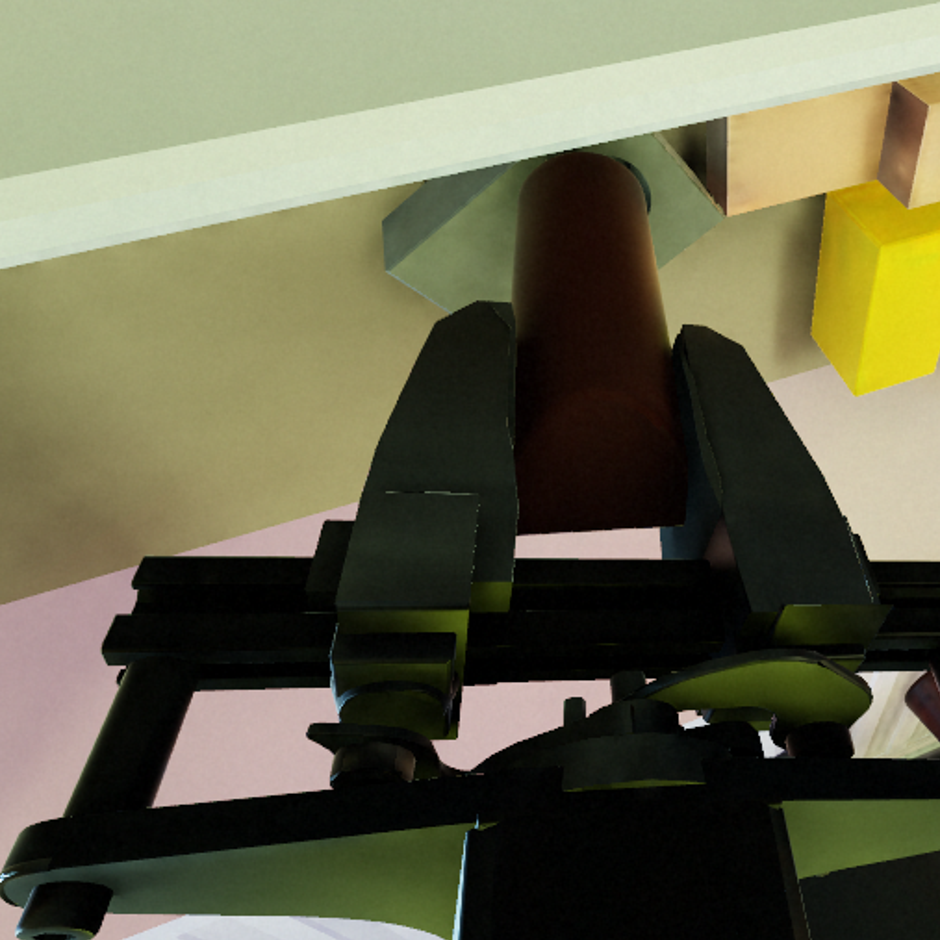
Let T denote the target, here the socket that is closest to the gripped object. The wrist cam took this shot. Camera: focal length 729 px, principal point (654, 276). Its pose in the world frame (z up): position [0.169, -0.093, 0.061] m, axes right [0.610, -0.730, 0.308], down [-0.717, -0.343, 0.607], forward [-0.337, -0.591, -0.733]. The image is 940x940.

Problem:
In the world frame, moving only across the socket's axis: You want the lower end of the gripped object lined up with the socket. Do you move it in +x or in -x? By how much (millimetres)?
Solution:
-x, 2.5 mm
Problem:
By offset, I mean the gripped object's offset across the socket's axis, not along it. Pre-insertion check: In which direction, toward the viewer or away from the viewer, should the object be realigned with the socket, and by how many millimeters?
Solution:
Away from the viewer, 6.6 mm
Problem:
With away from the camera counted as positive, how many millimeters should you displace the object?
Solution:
6.6 mm
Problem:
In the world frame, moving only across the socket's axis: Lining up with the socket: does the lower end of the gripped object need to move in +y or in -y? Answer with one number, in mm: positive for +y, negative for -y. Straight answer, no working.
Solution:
-6.2
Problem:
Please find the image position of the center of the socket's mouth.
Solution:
(591, 211)
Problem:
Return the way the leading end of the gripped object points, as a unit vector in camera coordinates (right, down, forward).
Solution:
[-0.11, -0.64, 0.76]
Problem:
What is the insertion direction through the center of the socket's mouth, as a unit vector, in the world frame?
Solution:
[0.00, 0.00, -1.00]
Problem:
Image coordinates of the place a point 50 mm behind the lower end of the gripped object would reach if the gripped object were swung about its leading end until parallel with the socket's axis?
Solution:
(654, 372)
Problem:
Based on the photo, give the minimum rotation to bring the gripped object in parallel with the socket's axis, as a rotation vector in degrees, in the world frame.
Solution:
[9, 8, 0]
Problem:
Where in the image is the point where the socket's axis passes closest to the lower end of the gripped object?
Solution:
(597, 226)
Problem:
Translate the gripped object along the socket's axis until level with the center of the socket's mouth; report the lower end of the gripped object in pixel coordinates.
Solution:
(575, 191)
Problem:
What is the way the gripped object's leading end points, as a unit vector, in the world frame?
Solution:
[0.13, -0.16, -0.98]
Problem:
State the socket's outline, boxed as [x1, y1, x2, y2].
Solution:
[528, 154, 651, 262]
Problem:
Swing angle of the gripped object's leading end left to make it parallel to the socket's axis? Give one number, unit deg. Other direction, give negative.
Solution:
11
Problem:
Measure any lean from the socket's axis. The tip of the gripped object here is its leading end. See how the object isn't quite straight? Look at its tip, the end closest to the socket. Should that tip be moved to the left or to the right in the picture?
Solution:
Left
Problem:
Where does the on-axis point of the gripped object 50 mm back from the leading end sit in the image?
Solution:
(591, 382)
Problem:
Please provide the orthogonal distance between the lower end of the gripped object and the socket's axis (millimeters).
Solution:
6.7 mm
